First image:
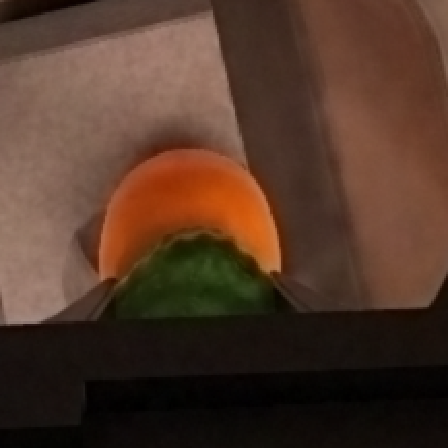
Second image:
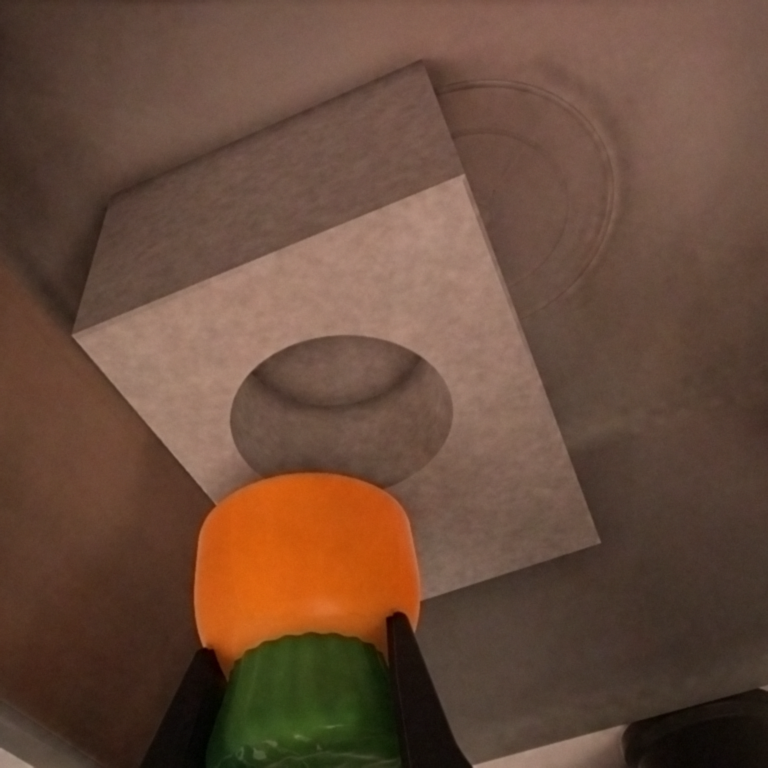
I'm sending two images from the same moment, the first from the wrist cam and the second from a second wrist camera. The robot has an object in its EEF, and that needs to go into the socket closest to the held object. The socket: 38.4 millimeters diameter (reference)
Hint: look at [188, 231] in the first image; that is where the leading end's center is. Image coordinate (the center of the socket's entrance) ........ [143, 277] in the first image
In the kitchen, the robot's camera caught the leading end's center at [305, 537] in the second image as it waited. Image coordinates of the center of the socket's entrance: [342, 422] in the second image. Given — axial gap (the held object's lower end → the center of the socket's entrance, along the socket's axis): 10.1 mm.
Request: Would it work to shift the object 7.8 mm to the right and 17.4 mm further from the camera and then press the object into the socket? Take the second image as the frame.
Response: Not yet. That move goes the wrong way. Tilt the object's back end 3.9° nearer to the camera, pivoting on its leading end. Shift the object 7.8 mm to the right and 17.4 mm nearer to the camera. Then slide it straight in.
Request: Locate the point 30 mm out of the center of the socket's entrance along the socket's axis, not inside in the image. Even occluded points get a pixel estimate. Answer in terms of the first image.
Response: [137, 366]
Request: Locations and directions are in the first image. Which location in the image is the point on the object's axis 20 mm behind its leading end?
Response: [190, 277]
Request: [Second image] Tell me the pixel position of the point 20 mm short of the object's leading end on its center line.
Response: [312, 641]
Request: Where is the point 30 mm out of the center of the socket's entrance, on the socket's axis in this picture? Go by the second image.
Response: [356, 564]
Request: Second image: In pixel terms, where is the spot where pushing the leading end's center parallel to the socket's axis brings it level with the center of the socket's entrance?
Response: [303, 493]
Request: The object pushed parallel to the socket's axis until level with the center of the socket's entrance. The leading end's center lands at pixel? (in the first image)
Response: [187, 209]
